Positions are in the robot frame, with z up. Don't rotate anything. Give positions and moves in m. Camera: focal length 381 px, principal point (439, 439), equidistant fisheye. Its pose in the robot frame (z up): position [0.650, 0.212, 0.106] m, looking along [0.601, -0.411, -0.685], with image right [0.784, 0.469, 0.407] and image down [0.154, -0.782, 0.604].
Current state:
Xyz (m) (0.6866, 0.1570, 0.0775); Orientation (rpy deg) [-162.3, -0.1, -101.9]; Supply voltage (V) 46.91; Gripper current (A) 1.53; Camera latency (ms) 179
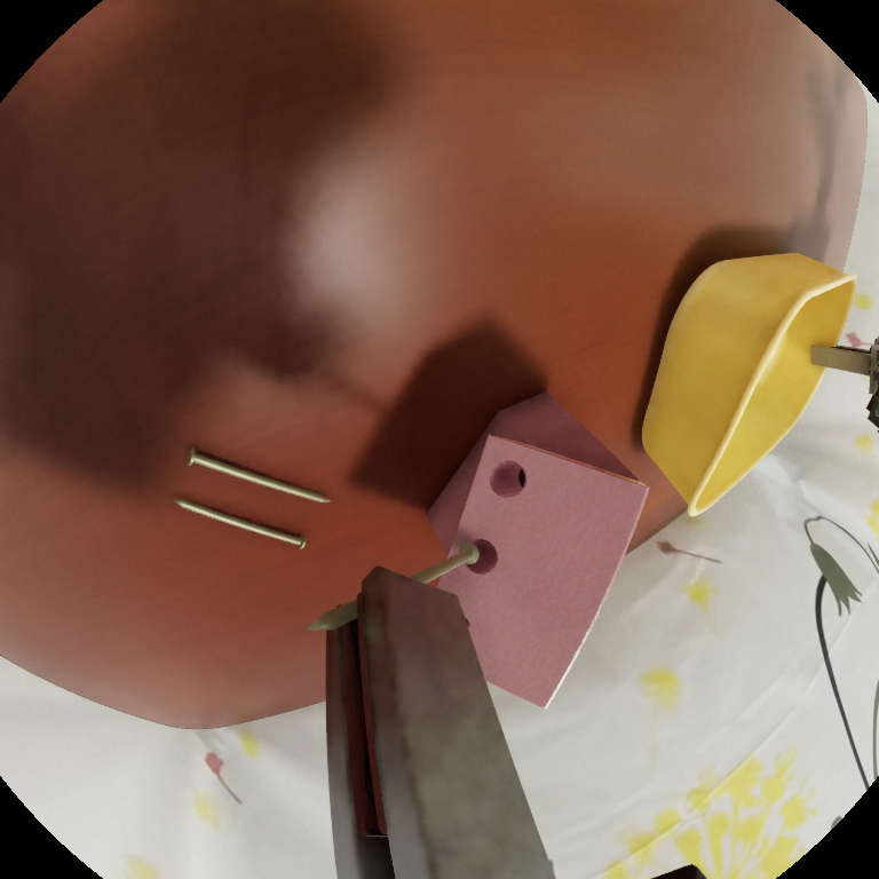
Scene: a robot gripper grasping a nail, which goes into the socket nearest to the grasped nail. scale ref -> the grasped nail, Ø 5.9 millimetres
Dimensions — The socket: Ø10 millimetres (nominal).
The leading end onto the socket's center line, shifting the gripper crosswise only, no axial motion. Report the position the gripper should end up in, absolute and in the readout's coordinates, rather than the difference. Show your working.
Now at (0.6866, 0.1570, 0.0775)
Move by (0.0013, 0.0011, 0.0024)
x: 0.6866 + 0.0013 = 0.6879
y: 0.1570 + 0.0011 = 0.1581
z: 0.0775 + 0.0024 = 0.0799
=> (0.6879, 0.1581, 0.0799)
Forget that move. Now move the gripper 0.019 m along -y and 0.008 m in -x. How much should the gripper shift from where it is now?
(-0.0080, -0.0190, 0.0000)
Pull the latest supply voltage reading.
46.91 V
